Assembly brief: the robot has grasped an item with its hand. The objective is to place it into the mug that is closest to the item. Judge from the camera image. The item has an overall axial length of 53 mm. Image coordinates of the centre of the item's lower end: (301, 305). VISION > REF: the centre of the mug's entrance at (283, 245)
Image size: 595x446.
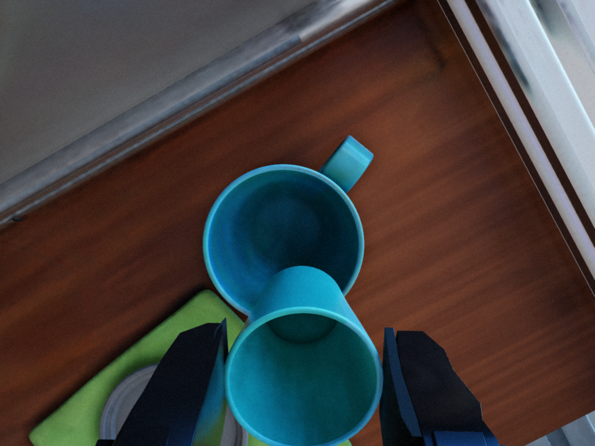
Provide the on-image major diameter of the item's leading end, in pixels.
84
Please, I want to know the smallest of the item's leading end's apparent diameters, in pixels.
78
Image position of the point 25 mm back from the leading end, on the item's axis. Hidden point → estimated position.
(302, 335)
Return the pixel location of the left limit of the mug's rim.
(207, 245)
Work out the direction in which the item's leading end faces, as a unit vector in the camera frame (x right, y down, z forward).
[0.00, -0.23, 0.97]
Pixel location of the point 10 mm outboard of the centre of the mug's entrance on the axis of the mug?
(282, 250)
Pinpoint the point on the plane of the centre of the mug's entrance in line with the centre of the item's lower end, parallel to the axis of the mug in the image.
(301, 302)
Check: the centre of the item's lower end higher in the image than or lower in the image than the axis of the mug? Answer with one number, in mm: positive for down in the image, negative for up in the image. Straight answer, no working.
20.7
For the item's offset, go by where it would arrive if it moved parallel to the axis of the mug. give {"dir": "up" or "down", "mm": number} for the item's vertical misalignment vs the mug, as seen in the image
{"dir": "down", "mm": 20.7}
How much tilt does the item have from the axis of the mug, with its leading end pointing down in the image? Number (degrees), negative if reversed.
-7.0
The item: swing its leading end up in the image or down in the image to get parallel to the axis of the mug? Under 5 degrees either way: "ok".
down
